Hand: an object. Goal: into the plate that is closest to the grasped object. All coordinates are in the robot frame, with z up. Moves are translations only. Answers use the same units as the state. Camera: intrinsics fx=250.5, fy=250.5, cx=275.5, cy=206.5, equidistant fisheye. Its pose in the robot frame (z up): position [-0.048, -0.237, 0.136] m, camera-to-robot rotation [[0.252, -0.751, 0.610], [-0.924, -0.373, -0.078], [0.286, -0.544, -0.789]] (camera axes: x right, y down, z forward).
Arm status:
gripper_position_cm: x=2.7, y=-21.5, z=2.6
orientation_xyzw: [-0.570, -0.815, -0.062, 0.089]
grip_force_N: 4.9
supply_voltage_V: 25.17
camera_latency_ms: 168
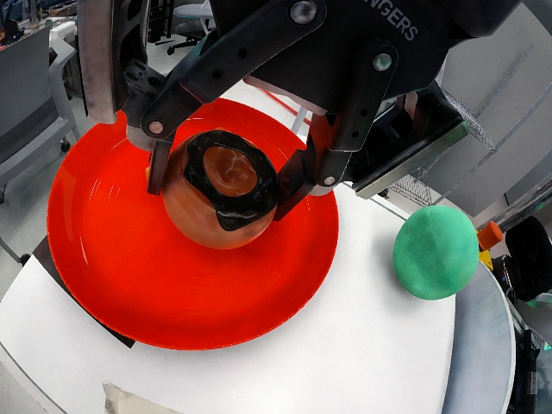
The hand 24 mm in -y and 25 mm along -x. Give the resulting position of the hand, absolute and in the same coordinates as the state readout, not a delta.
x=0.2, y=-23.9, z=2.6
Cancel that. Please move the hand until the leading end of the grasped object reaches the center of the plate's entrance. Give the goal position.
x=3.7, y=-19.9, z=2.0
